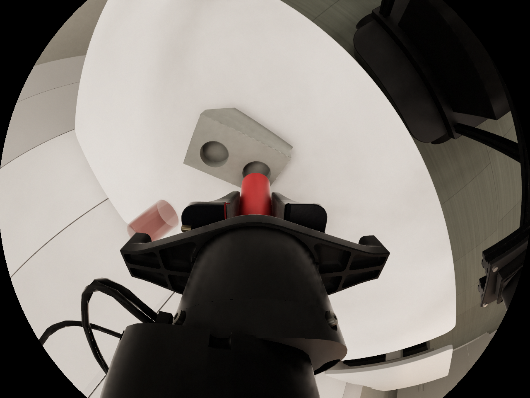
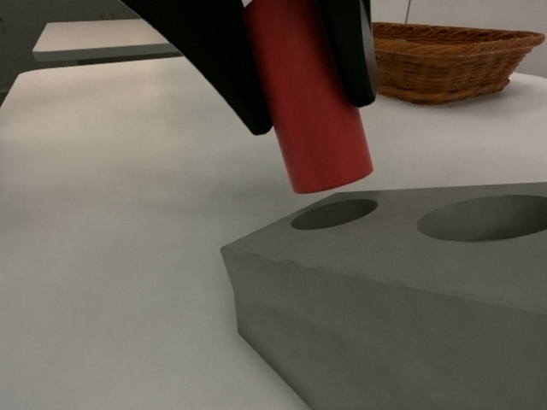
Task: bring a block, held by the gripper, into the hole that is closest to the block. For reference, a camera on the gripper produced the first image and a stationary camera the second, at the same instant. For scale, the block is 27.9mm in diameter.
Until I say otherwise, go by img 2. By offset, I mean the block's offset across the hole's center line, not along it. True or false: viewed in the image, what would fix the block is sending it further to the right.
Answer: False
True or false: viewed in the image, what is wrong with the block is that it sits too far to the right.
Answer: True
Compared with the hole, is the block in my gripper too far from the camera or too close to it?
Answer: It's too far from the camera.
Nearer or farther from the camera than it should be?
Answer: farther
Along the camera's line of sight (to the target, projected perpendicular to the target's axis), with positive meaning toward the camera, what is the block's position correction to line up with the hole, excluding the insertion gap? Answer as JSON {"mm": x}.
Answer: {"mm": 6.1}
